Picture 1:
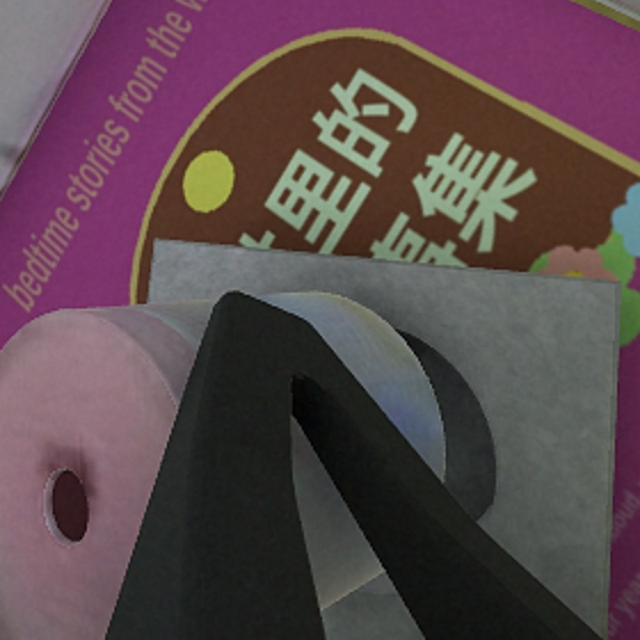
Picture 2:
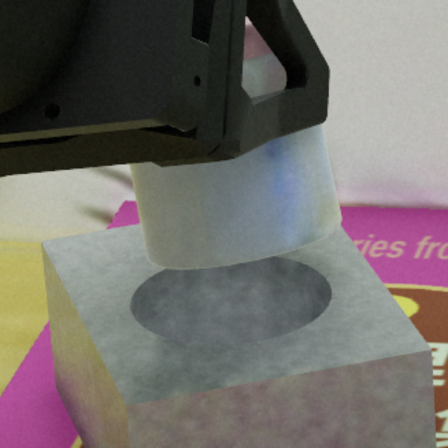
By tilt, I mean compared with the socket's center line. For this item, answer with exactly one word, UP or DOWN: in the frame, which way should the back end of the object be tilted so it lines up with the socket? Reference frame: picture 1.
UP
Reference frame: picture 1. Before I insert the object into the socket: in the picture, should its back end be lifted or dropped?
Lifted
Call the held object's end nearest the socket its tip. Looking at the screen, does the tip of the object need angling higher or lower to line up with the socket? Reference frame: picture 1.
Lower
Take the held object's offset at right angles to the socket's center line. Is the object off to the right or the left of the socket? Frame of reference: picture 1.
It's off to the left.
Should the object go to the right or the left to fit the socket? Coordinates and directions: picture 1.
It should go to the right.
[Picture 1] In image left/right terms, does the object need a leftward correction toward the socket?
No
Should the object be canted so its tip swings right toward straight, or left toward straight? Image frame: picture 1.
Left
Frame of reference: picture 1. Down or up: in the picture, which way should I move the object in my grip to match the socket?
down
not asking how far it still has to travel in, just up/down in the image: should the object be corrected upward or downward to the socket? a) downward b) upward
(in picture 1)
a
